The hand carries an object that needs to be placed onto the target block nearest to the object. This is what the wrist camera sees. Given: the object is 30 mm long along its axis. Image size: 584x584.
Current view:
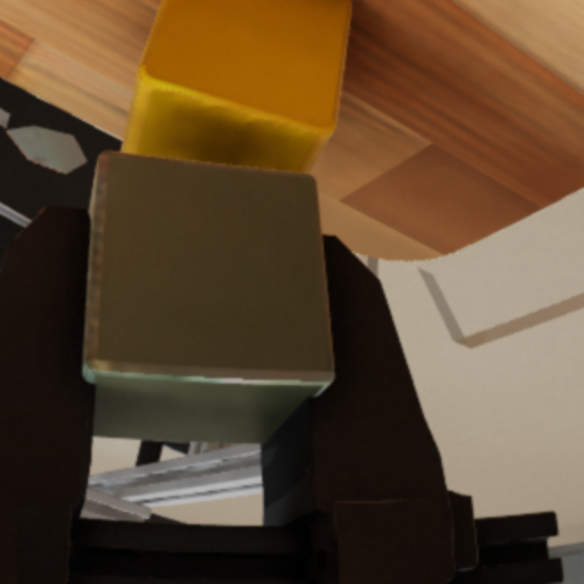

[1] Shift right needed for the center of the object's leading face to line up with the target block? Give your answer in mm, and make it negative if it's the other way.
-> 1.6
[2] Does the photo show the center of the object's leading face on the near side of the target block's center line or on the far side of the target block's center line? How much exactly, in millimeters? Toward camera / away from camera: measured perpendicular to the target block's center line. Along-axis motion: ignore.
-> 0.4 mm to the near side
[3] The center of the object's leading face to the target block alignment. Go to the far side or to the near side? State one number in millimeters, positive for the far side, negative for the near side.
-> 0.4
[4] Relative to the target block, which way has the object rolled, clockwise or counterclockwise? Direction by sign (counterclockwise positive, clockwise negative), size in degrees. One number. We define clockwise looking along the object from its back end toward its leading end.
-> 0.1
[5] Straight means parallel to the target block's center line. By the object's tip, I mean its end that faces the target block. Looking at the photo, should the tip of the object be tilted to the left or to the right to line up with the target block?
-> To the right.
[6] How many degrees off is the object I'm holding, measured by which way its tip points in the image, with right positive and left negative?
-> -12.4°
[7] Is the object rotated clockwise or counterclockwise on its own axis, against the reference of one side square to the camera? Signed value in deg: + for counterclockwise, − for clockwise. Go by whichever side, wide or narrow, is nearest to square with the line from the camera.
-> -10.5
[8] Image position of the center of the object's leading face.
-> [190, 213]
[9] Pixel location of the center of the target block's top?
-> [214, 163]
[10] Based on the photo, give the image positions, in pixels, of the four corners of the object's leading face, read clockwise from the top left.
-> [98, 145], [318, 167], [263, 266], [81, 250]
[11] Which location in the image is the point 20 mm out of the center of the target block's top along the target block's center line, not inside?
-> [185, 279]
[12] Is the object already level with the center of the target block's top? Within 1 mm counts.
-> no
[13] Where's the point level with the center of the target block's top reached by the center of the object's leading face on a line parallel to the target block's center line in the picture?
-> [204, 159]
